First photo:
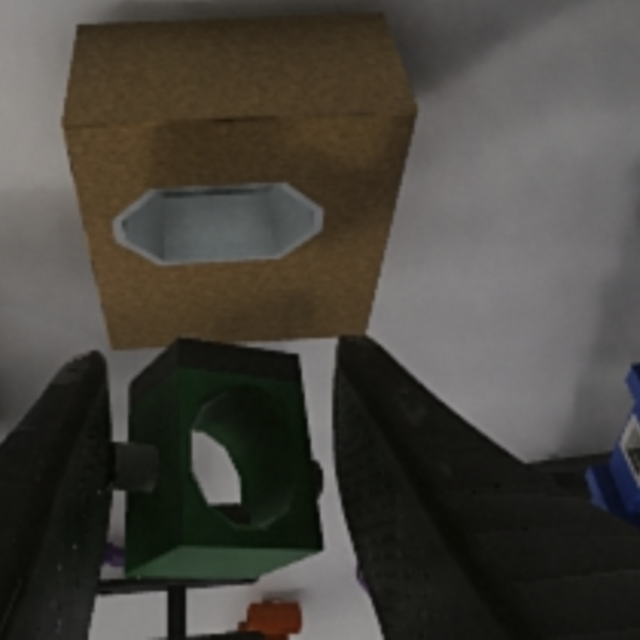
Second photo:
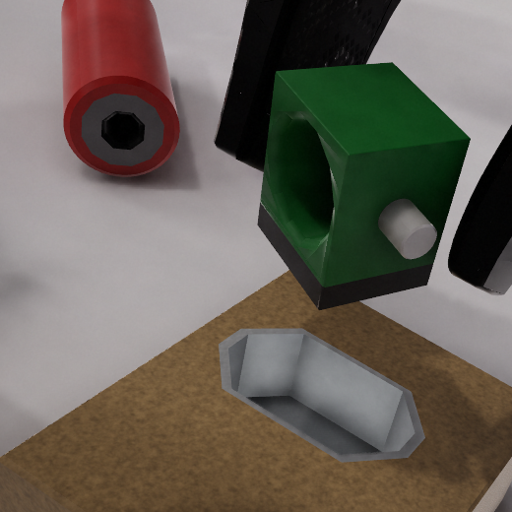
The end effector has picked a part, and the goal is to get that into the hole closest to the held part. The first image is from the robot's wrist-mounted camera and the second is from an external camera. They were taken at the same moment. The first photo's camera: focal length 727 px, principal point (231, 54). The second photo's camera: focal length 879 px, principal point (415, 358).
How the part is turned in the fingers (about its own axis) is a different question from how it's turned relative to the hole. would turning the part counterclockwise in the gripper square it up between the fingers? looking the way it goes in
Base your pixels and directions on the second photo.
yes

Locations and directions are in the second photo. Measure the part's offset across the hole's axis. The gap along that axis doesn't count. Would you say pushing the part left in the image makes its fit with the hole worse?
Yes

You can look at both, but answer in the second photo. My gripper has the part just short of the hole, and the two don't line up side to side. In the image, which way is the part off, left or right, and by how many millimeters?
Left, 2.2 mm

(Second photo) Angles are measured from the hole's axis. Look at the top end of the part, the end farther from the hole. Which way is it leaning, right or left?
Left

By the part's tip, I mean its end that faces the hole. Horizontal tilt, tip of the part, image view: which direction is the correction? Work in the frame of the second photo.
Left

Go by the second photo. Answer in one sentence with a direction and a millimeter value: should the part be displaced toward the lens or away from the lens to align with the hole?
It should be displaced 0.8 mm toward the lens.

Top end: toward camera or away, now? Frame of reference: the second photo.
toward
